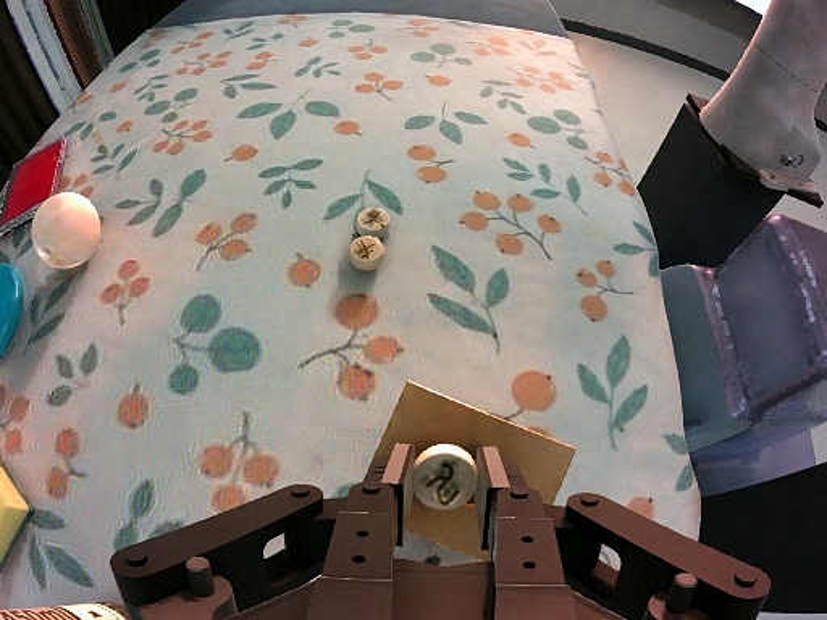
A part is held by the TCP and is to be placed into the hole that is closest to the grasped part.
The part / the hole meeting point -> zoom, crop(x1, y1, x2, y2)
crop(350, 360, 550, 560)
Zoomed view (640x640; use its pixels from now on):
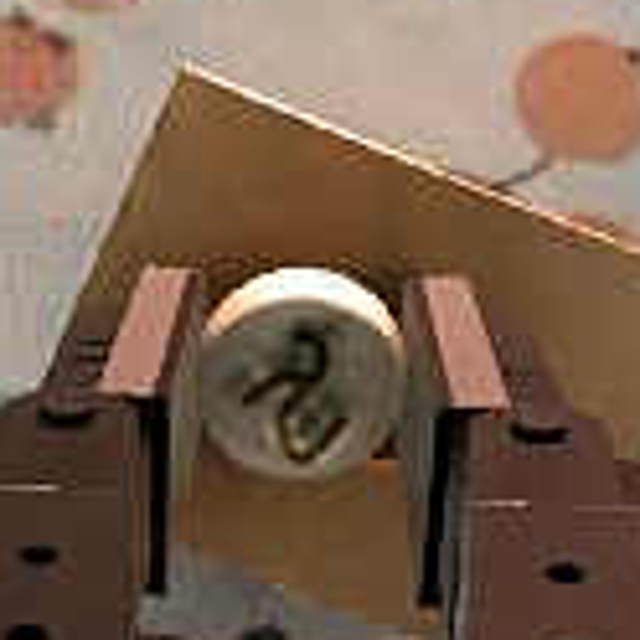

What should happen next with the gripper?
Swing the part's rear end 12.3 degrees toward the top of the picture, pivoting on its leading end. Shift the part 11 mm to the right and 4 mm toward the bottom of the picture. Then slide it straight in.

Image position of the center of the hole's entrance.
(390, 371)

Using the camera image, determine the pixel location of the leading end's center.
(301, 358)

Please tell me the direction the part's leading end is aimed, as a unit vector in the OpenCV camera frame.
[0.09, 0.00, 1.00]

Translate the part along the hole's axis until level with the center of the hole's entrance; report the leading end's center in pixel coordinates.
(303, 339)

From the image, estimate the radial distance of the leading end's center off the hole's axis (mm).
12 mm
